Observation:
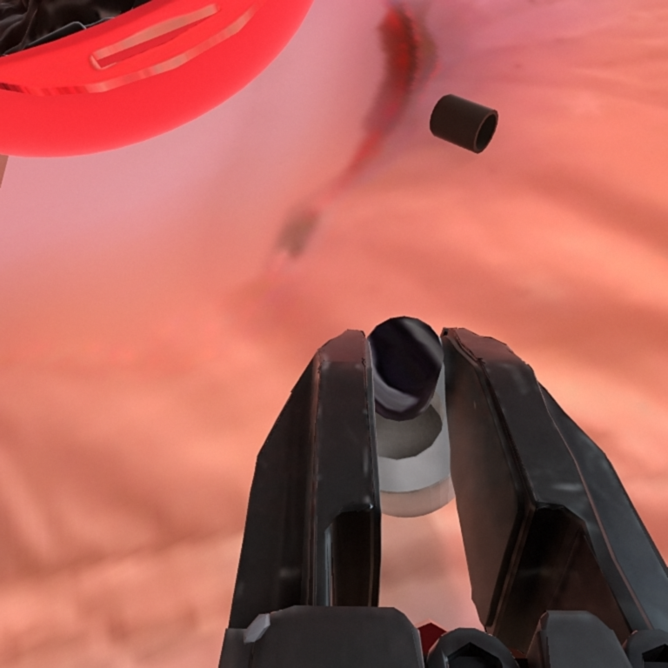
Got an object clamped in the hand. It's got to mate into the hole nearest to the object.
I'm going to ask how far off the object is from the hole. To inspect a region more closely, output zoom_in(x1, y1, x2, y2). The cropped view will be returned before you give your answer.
zoom_in(300, 330, 490, 520)
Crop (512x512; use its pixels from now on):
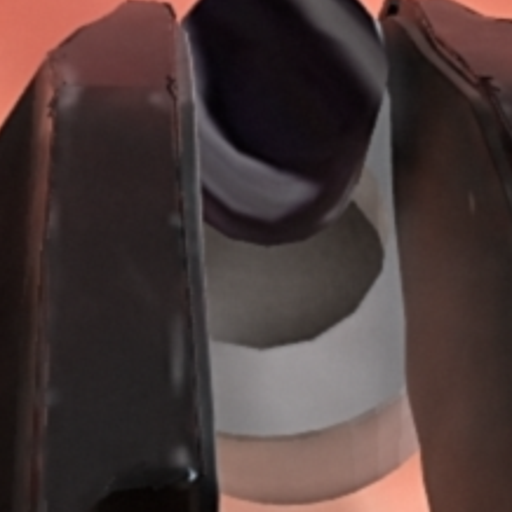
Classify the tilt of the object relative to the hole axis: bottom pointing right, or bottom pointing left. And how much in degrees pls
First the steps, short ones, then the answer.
Bottom at (266, 157)
20 mm back along its center line: (283, 37)
If it were straight, that would be at (244, 36)
The difference has a component of 38.2 px right
At about 15.09 px/mm, that's 38.2 / 15.09 = 2.5 mm
Its back end leans asin(2.5 / 20) = 7° that way, so its bottom points left
=> 7° left
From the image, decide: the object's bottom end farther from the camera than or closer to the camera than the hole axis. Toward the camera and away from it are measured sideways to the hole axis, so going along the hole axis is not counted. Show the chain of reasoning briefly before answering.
Bottom at (266, 157), hole at (261, 226)
Gap along the axis ≈ 8.1 mm
Pushed straight in, it lands at (273, 197)
Its miss has a component of 26.7 px farther from the camera
Scale that way ≈ 11.26 px/mm
Offset = 26.7 / 11.26 = 2.4 mm
=> farther
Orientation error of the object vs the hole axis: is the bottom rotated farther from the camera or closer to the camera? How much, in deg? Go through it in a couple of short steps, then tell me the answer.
Bottom at (266, 157)
20 mm back along its center line: (283, 37)
If it were straight, that would be at (244, 36)
The difference has a component of 6.2 px closer to the camera
At about 13.09 px/mm, that's 6.2 / 13.09 = 0.5 mm
Its back end leans asin(0.5 / 20) = 1° that way, so its bottom points farther from the camera
=> 1° farther
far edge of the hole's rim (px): (239, 115)
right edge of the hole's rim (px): (386, 204)
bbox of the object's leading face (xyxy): [174, 76, 359, 245]
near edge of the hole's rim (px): (284, 348)
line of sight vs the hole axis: 22°
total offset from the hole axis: 2.8 mm
